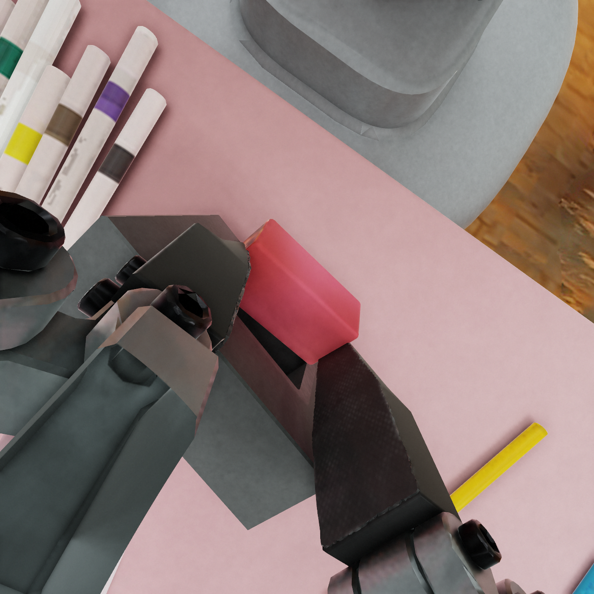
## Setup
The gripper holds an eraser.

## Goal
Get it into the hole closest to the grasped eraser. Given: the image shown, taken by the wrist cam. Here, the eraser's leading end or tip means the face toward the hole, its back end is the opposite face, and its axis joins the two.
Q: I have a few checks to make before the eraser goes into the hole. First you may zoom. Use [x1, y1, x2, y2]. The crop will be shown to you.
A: [160, 240, 370, 450]
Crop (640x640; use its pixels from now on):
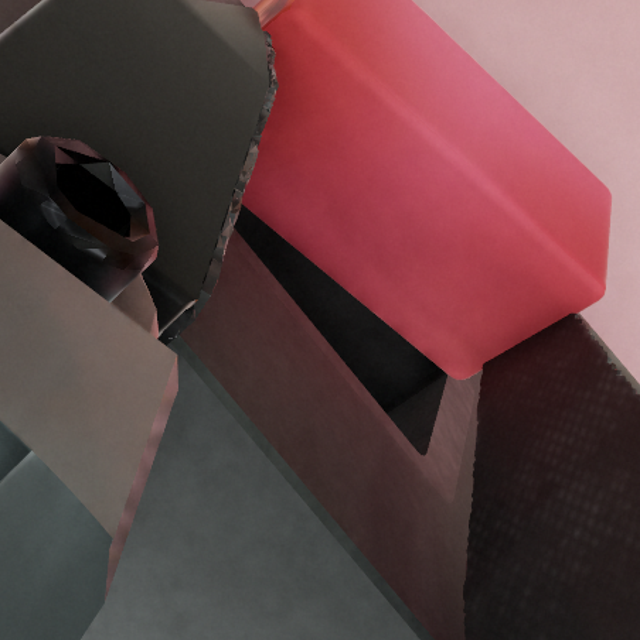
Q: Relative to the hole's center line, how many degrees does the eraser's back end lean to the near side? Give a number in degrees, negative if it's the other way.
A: 17
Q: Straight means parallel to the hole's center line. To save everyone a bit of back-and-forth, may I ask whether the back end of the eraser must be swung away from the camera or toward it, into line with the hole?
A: Away
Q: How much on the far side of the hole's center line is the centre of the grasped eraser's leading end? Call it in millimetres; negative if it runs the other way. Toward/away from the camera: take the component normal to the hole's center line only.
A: -0.2
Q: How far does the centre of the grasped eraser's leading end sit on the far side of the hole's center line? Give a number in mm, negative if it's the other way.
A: -0.2
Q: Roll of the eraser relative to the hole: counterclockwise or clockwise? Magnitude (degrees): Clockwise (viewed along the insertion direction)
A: Counterclockwise, 15°
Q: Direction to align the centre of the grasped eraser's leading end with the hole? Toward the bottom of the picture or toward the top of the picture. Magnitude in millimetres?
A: Down, 0.4 mm
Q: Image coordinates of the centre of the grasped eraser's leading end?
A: (332, 217)
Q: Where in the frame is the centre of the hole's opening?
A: (304, 243)
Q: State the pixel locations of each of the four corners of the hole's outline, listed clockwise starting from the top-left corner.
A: (119, 87), (200, 57), (450, 367), (424, 460)
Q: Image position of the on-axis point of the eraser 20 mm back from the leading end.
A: (471, 111)
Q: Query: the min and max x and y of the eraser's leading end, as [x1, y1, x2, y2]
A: [145, 46, 480, 388]
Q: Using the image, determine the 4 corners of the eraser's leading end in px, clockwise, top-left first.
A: (208, 46), (480, 284), (458, 388), (145, 132)
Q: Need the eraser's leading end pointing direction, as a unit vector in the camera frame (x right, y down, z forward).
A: [-0.67, 0.50, 0.54]
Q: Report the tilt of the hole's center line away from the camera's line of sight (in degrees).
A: 67°
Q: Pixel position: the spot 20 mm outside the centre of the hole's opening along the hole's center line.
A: (457, 129)
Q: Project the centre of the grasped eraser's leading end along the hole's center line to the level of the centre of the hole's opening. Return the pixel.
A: (301, 240)
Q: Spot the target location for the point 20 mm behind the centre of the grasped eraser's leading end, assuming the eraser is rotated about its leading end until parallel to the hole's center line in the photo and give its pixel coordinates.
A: (489, 99)
